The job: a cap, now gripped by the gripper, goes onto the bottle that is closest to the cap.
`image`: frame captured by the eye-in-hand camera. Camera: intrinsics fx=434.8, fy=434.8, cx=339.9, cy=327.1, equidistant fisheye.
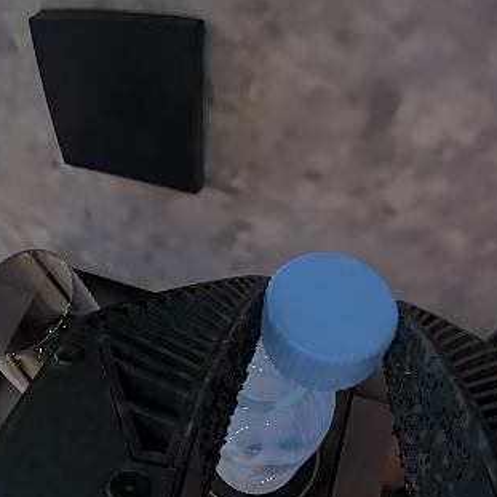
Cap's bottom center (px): [322, 334]
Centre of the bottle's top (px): [266, 352]
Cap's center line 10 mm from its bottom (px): [330, 311]
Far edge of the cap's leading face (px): [332, 287]
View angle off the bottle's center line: 24°
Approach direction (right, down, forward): [-0.20, 0.46, 0.86]
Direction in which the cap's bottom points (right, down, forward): [-0.21, 0.53, 0.82]
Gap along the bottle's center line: 30 mm
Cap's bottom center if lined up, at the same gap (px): [273, 302]
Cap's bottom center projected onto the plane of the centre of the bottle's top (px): [306, 378]

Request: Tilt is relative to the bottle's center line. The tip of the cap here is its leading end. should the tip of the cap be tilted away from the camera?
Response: yes

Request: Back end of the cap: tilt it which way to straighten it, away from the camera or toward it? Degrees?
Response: Toward the camera, 5°

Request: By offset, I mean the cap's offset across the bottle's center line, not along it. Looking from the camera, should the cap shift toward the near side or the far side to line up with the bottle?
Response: Far side

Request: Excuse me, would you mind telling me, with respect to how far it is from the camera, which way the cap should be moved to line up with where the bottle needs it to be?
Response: Farther from the camera
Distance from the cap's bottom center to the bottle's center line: 15 mm
